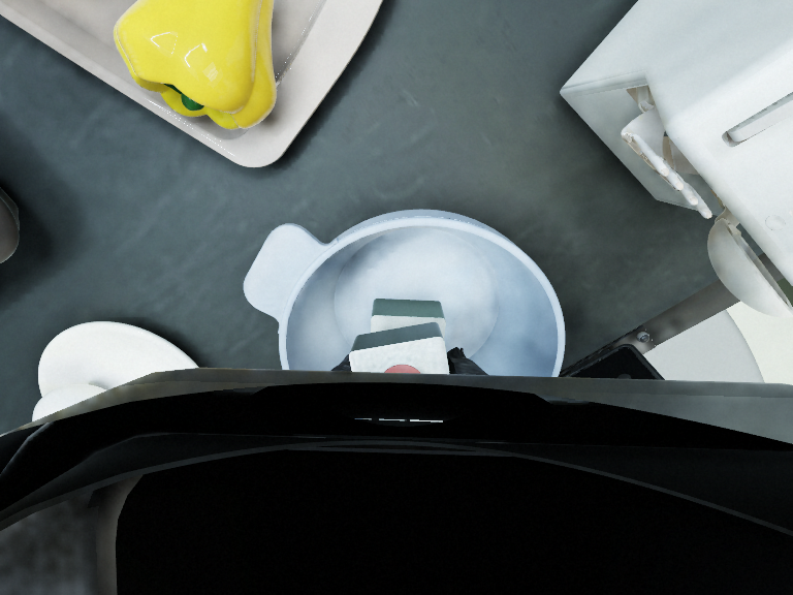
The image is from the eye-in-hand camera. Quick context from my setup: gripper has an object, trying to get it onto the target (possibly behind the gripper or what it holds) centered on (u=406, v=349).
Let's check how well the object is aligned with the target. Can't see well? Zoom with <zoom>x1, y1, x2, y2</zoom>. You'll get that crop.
<zoom>330, 260, 500, 430</zoom>
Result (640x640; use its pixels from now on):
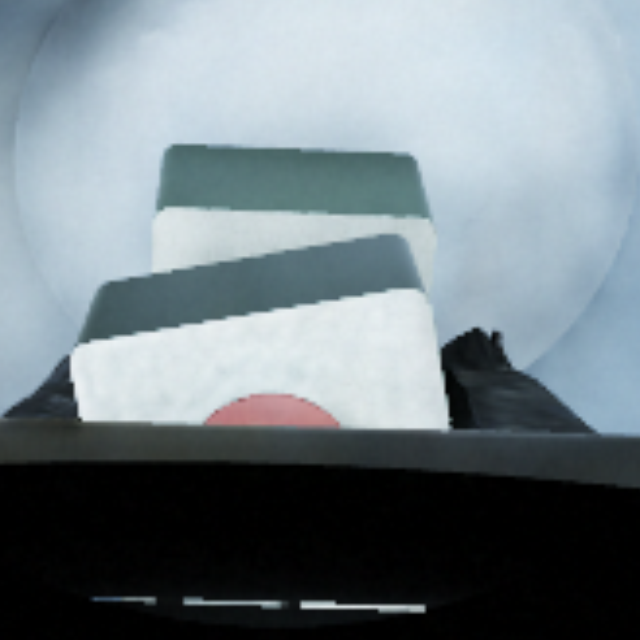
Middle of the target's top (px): (288, 336)
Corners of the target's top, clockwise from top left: (151, 208), (440, 219), (415, 455), (146, 446)
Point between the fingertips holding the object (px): (270, 374)
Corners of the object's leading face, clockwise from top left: (90, 282), (407, 227), (454, 509), (149, 558)
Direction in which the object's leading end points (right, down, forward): [0.01, -0.21, 0.98]
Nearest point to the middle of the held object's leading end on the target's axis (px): (293, 423)
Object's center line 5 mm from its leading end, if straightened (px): (276, 421)
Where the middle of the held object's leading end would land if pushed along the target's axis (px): (272, 312)
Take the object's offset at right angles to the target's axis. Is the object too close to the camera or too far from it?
Too close
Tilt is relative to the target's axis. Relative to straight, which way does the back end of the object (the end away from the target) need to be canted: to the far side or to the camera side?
Far side
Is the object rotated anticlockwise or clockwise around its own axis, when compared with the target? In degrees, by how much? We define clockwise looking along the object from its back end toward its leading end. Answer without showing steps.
13° anticlockwise
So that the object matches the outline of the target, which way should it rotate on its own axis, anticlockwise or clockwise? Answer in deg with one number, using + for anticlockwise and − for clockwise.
-13
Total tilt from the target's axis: 11°
